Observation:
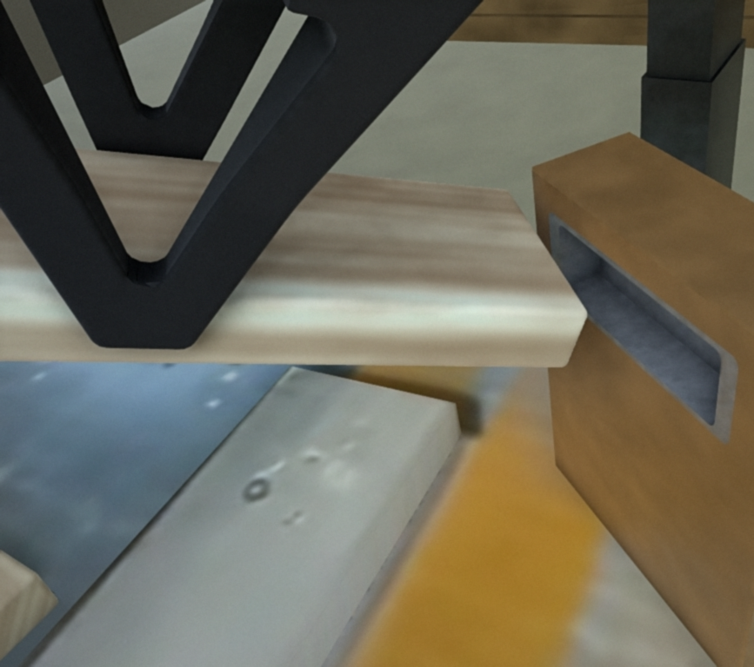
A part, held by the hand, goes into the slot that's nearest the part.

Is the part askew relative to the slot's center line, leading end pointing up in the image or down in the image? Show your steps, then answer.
Leading end at (536, 271)
50 mm back along its center line: (299, 257)
If it were straight, that would be at (314, 359)
The difference has a component of 96.9 px up in the image
At about 5.16 px/mm, that's 96.9 / 5.16 = 18.8 mm
Its rear end leans asin(18.8 / 50) = 22° that way, so its leading end points down in the image
=> Down
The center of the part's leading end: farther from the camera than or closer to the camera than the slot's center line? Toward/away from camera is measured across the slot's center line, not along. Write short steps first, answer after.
Leading end at (536, 271), slot at (629, 316)
Gap along the axis ≈ 9.6 mm
Pushed straight in, it lands at (575, 255)
Its miss has a component of 26.3 px farther from the camera
Scale that way ≈ 2.16 px/mm
Offset = 26.3 / 2.16 = 12.2 mm
=> Farther
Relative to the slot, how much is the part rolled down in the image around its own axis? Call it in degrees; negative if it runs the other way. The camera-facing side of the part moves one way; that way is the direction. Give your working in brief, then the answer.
Across its leading end, its midline runs from (526, 298) to (546, 243)
Matched to the slot, that would run from (527, 299) to (545, 241)
So it's rolled about 5° down in the image
=> 5
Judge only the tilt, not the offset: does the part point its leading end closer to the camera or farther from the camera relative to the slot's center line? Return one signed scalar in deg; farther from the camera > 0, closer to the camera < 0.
8
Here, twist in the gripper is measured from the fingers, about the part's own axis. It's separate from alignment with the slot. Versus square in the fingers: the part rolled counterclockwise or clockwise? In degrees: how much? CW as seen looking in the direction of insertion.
Counterclockwise, 1°
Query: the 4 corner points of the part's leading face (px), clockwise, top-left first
(509, 187), (592, 312), (567, 370), (493, 239)
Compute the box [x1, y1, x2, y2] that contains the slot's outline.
[558, 222, 722, 429]
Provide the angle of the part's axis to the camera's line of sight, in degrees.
64°
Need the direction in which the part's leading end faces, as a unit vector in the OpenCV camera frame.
[0.94, 0.02, 0.34]
